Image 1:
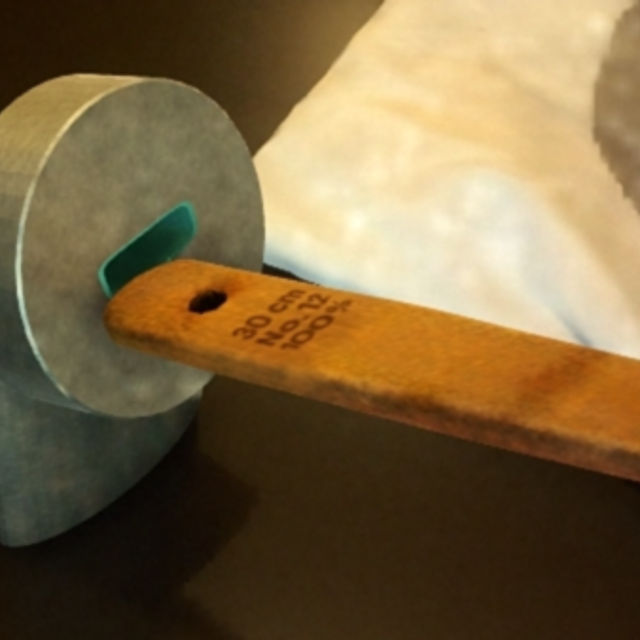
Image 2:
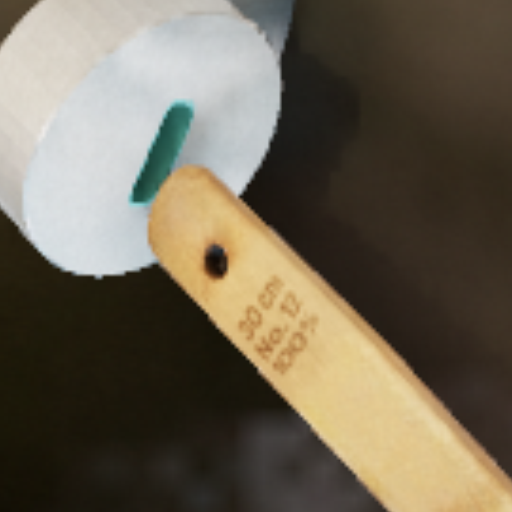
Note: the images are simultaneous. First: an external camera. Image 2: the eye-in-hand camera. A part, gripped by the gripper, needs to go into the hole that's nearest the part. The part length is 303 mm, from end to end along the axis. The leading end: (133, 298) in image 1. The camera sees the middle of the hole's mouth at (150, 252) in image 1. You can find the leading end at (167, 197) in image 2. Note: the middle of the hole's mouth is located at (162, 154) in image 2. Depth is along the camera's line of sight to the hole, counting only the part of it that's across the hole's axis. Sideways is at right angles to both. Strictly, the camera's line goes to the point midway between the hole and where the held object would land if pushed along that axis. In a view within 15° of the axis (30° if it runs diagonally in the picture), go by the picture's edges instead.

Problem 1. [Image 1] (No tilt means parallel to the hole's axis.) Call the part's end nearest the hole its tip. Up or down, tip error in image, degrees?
Up 2°

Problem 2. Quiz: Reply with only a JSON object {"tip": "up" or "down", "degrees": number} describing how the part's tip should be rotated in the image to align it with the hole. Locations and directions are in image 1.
{"tip": "down", "degrees": 2}

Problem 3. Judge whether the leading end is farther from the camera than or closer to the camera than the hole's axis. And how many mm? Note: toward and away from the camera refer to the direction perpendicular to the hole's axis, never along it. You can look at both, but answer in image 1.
4.3 mm closer

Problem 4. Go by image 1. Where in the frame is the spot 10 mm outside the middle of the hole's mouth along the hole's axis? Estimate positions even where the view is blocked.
(189, 258)

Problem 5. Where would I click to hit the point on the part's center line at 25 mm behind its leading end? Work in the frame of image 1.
(234, 320)

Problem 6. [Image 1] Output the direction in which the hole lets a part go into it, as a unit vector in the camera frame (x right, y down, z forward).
[-0.67, -0.19, 0.72]

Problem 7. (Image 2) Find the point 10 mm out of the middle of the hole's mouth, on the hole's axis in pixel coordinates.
(192, 184)

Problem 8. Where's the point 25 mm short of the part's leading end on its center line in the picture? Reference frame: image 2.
(241, 275)

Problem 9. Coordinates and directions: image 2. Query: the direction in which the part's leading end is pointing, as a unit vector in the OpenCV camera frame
[-0.64, -0.67, 0.37]

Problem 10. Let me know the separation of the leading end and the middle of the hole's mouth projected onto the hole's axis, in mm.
2.1

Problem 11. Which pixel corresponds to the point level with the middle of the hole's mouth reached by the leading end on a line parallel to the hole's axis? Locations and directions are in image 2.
(161, 190)

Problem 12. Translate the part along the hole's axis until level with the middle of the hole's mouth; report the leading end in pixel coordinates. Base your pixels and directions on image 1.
(125, 296)

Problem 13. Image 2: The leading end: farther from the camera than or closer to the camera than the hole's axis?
farther

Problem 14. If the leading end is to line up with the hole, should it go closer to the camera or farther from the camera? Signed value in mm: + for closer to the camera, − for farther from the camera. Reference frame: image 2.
7.9
